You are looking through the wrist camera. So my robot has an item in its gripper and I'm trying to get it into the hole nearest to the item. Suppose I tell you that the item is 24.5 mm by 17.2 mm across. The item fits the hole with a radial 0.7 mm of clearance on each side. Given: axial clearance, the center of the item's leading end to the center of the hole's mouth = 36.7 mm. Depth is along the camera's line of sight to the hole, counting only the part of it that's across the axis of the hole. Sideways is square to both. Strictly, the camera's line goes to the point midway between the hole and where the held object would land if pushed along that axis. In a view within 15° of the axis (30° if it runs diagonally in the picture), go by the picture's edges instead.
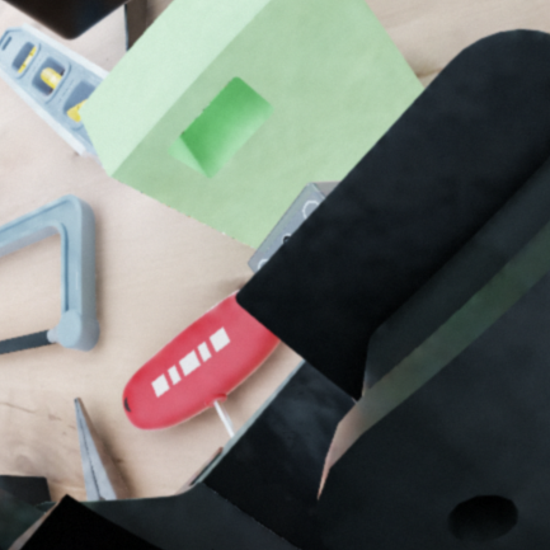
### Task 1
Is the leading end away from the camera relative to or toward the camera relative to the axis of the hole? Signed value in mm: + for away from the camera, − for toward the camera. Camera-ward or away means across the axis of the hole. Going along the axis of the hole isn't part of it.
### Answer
-0.4
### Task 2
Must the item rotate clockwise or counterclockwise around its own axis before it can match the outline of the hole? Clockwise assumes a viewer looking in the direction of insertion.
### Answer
Clockwise
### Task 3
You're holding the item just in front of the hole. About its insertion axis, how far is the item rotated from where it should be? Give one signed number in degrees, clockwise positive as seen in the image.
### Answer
-20°
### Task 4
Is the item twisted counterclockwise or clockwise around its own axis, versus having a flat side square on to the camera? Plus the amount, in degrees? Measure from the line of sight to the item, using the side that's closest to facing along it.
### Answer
31° counterclockwise
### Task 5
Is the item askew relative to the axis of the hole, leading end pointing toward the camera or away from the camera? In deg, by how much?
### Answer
13° toward
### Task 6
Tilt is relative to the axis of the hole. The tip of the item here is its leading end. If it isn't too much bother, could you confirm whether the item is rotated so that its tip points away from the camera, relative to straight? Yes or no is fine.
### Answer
No
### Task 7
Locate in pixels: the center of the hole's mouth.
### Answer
[222, 129]
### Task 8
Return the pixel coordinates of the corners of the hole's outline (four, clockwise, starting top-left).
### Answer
[235, 74], [276, 109], [211, 179], [165, 151]
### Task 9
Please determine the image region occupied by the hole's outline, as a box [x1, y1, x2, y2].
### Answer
[165, 74, 276, 179]
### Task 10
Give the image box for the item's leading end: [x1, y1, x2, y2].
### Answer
[243, 177, 352, 263]
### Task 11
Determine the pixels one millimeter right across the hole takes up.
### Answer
3.9
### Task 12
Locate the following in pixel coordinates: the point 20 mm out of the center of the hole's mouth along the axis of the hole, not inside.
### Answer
[260, 175]
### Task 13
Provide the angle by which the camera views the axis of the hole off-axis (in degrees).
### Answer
43
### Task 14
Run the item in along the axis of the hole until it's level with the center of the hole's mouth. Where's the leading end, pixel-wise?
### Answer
[223, 127]
